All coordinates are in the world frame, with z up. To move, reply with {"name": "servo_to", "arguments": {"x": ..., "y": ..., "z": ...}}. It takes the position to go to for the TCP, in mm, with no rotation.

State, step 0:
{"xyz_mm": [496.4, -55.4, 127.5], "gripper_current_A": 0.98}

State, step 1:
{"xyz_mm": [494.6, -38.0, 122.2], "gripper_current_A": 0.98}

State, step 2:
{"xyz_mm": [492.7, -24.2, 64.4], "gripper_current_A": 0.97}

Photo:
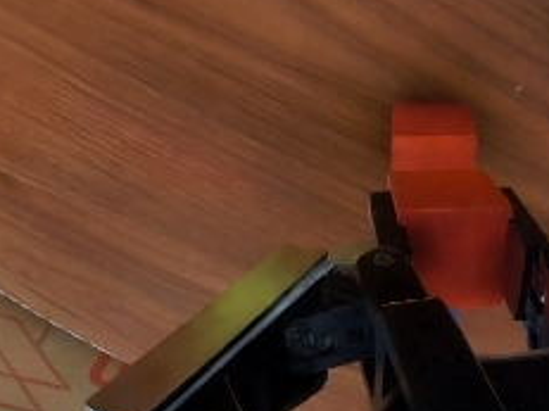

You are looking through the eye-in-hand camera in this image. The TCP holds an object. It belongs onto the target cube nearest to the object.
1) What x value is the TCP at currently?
492.7
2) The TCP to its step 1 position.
{"name": "servo_to", "arguments": {"x": 494.6, "y": -38.0, "z": 122.2}}
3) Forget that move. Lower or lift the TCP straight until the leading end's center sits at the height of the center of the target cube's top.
{"name": "servo_to", "arguments": {"x": 492.7, "y": -24.2, "z": 36.3}}
